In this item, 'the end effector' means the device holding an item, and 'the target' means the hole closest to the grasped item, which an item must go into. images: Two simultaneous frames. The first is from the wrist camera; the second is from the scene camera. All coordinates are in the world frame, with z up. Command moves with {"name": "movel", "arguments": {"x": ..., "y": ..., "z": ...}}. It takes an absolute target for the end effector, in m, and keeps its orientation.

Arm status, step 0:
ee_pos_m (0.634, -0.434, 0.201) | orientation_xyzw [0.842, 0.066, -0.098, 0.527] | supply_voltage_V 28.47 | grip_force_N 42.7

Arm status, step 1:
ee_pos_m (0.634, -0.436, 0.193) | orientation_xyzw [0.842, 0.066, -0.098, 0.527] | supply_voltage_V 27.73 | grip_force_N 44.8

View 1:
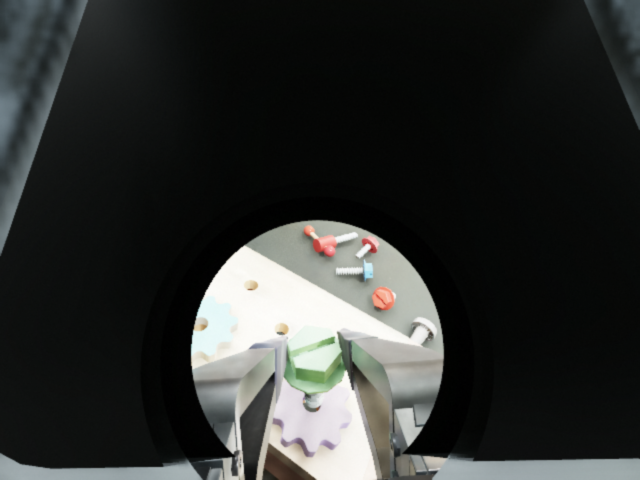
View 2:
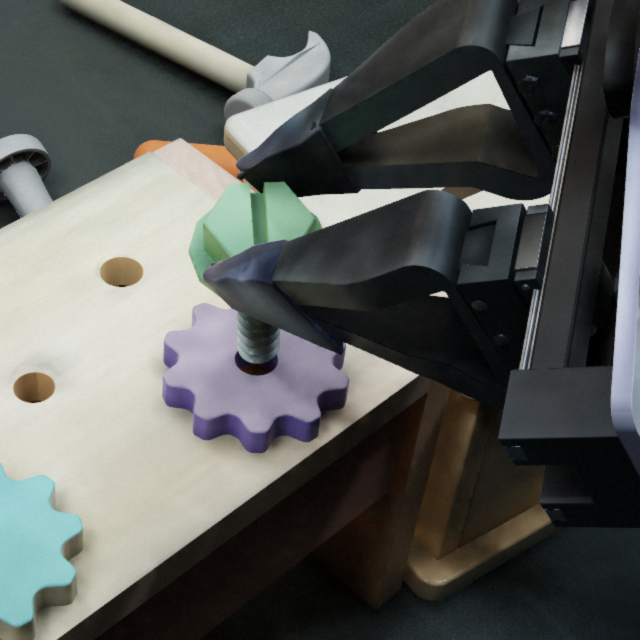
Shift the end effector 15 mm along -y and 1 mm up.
{"name": "movel", "arguments": {"x": 0.634, "y": -0.451, "z": 0.194}}

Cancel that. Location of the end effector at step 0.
(0.634, -0.434, 0.201)

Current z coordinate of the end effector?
0.193 m

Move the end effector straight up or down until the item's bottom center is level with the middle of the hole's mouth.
{"name": "movel", "arguments": {"x": 0.634, "y": -0.436, "z": 0.189}}
